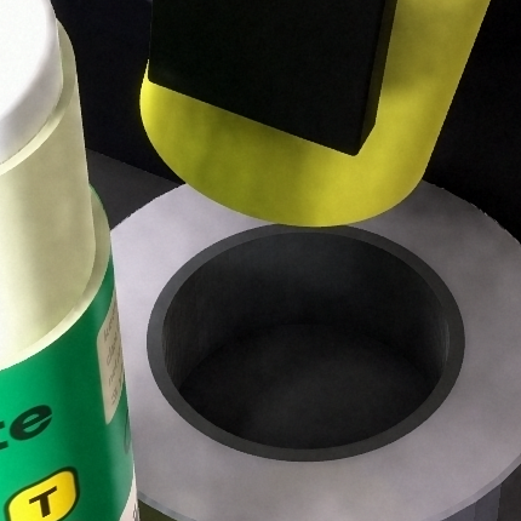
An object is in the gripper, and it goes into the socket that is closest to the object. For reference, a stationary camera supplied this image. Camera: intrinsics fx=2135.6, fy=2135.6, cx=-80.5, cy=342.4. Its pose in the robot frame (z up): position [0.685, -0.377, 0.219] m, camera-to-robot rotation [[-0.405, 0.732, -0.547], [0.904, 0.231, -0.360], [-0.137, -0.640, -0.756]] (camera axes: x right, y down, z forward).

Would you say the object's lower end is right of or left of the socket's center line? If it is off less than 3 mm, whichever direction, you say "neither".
neither
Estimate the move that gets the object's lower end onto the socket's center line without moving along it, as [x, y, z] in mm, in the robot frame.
[-2.8, 1.1, 0.0]
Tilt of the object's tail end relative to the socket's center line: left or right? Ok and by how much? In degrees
13° right
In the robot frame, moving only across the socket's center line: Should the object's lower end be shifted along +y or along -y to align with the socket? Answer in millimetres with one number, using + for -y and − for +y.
-1.1
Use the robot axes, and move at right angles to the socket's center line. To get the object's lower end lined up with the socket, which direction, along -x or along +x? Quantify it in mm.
2.8 mm -x
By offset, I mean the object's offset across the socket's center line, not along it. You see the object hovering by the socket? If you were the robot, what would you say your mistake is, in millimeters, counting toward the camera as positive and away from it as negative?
+2.3 mm
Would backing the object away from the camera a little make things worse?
No
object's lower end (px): (284, 120)
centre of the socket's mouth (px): (303, 336)
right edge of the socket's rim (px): (449, 335)
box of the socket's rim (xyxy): [161, 232, 449, 449]
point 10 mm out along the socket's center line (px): (303, 280)
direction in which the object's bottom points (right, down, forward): [-0.10, 0.64, 0.76]
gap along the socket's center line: 37.9 mm
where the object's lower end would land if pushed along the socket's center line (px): (287, 351)
